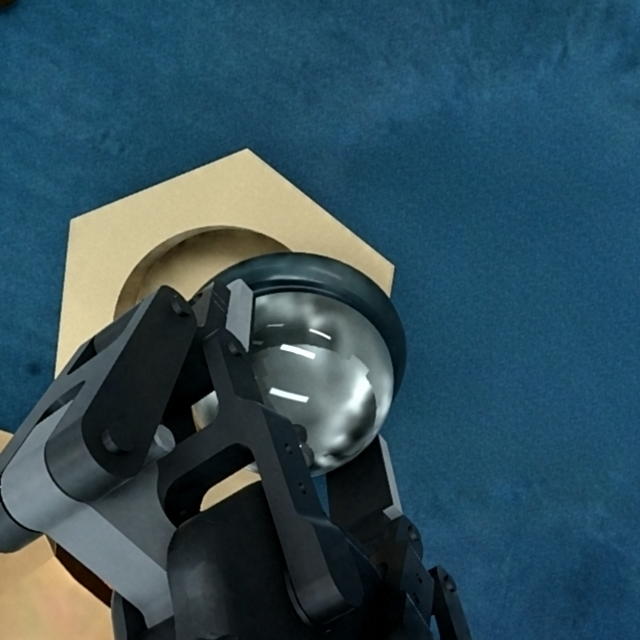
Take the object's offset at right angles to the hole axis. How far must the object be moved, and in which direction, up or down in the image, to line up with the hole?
5.7 mm up
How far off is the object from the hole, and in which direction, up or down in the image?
5.7 mm down
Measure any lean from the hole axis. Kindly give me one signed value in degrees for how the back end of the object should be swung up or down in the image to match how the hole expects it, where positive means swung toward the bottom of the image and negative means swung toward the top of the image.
-22°
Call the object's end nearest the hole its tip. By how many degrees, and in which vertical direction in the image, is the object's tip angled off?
22° up
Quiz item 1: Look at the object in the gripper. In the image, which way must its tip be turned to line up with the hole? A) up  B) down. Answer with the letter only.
B
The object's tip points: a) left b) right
a
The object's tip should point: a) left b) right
b
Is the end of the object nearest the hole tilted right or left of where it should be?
left
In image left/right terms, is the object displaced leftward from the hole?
No
